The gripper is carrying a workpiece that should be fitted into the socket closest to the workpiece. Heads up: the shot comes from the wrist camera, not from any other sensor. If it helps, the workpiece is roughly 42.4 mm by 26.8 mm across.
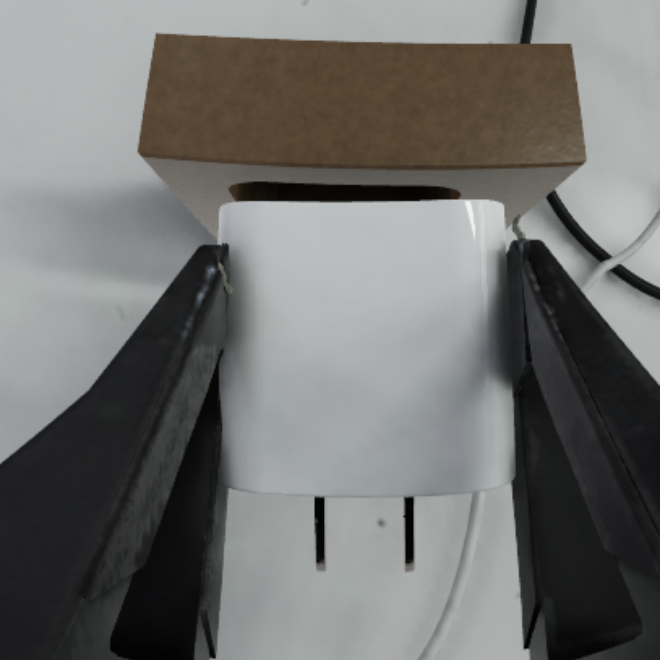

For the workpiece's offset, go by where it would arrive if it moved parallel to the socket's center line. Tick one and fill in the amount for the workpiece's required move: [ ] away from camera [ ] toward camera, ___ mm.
Away from camera, 24.0 mm

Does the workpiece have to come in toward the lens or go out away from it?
out

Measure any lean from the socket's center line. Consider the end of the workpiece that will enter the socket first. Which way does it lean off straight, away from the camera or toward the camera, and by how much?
Toward the camera, 3.3°

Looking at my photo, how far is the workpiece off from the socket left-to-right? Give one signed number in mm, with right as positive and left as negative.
+3.1 mm

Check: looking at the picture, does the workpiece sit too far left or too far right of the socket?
Too far right
